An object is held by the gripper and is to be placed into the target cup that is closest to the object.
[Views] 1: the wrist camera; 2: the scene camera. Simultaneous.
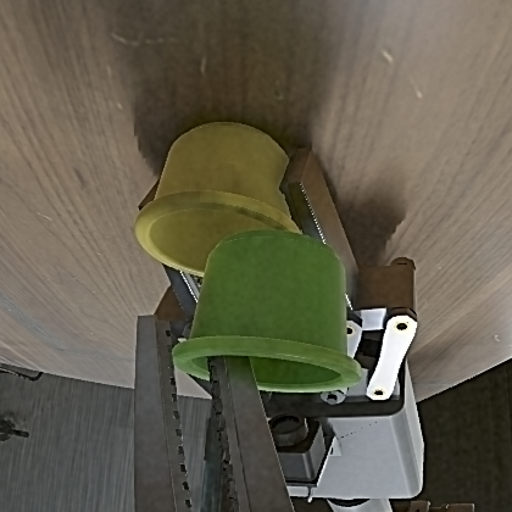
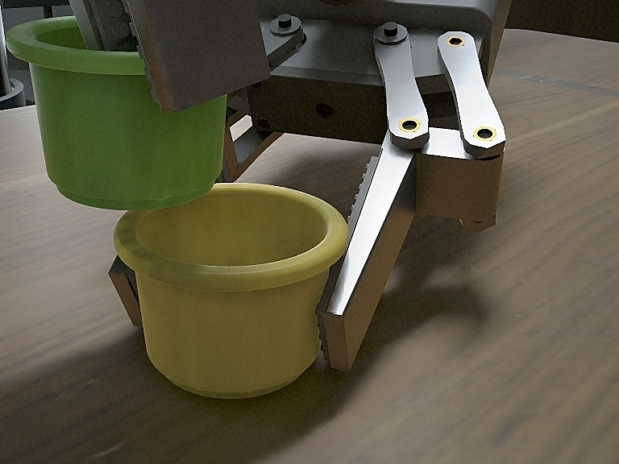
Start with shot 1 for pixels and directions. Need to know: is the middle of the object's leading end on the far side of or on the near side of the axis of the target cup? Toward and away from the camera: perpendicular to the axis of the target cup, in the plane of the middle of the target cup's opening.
Near side
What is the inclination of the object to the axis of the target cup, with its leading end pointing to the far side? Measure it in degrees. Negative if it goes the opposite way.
-0.3
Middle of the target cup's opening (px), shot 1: (217, 247)
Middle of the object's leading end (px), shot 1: (277, 259)
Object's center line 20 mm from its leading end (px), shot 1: (270, 325)
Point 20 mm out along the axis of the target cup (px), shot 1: (209, 305)
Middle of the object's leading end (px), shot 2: (137, 180)
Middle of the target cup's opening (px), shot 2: (232, 222)
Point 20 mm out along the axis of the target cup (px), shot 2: (231, 140)
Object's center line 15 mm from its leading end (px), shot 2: (134, 118)
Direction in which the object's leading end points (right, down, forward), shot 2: [-0.06, 0.91, 0.42]
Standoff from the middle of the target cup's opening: 8.5 mm
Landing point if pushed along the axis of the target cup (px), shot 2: (139, 214)
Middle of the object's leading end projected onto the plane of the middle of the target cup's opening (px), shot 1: (278, 233)
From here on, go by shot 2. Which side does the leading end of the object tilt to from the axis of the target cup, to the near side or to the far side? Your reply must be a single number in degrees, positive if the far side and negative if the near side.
1.0
